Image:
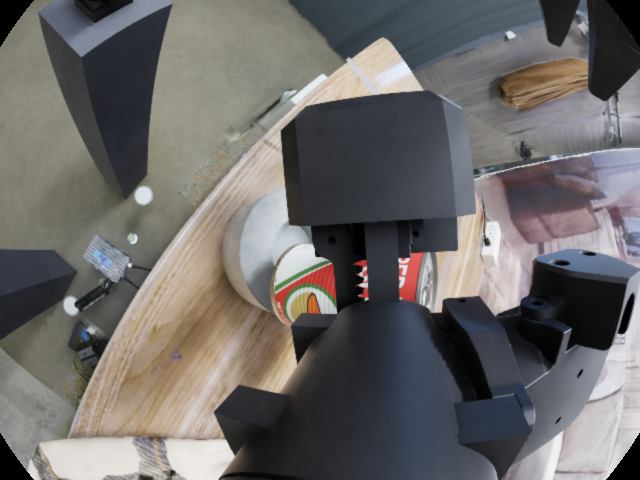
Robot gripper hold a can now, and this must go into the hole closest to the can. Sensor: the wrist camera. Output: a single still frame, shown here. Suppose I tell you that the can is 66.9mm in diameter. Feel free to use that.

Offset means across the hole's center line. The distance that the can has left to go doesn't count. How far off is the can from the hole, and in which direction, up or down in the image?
29.0 mm down

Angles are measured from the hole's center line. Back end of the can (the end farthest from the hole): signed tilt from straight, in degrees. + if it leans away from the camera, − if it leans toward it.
19°

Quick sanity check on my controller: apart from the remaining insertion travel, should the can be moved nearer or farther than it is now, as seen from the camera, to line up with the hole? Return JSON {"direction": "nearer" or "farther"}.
{"direction": "farther"}

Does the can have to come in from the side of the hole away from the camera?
No
